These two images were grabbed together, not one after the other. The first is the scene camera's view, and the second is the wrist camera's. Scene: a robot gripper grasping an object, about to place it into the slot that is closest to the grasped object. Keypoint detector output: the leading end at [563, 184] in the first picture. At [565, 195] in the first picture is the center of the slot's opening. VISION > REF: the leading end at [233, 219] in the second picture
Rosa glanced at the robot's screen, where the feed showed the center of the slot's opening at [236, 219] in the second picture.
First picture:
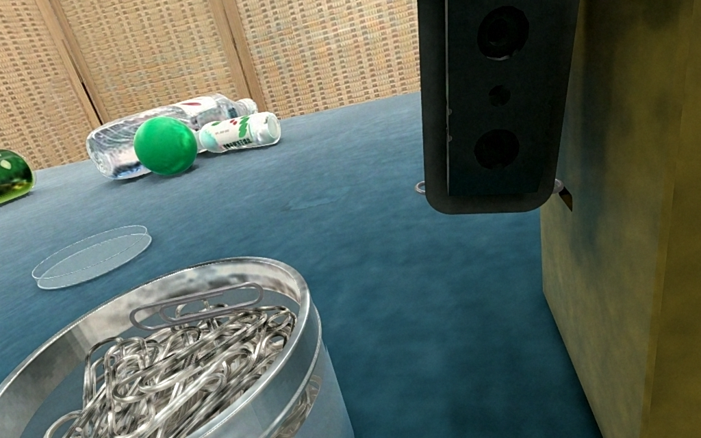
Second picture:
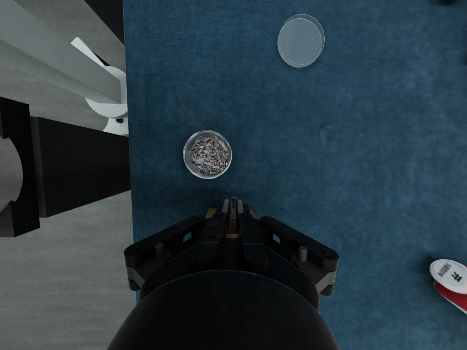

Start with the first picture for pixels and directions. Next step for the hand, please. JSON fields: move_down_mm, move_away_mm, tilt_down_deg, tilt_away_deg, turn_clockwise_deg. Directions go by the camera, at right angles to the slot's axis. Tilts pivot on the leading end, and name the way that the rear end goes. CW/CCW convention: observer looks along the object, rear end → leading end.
{"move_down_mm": 2.3, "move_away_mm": 5.8, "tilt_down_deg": 6, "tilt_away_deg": 4, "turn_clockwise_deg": -4}
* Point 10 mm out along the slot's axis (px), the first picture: [514, 201]
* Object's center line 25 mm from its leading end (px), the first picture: [433, 188]
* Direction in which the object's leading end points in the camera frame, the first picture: [0.98, -0.02, -0.20]
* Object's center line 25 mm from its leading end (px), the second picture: [233, 199]
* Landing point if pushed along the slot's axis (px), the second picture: [233, 220]
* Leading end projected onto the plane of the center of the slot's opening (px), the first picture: [571, 183]
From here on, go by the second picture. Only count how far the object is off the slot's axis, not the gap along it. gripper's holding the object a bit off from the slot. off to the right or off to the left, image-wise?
to the left
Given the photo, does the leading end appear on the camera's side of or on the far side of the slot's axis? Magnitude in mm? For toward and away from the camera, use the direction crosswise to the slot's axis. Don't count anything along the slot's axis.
Camera's side, 4.7 mm
